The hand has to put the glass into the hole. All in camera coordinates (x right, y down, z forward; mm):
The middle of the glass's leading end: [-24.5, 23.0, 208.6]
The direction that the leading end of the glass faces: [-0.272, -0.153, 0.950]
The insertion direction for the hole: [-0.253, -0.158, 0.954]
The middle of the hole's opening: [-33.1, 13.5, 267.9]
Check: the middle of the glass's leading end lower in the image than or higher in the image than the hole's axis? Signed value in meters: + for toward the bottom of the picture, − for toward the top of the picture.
-0.0004
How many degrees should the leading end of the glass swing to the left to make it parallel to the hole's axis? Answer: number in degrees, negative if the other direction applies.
-1
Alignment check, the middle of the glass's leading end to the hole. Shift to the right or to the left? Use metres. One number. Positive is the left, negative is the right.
-0.0069
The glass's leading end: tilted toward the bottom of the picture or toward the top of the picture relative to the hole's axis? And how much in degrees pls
0°
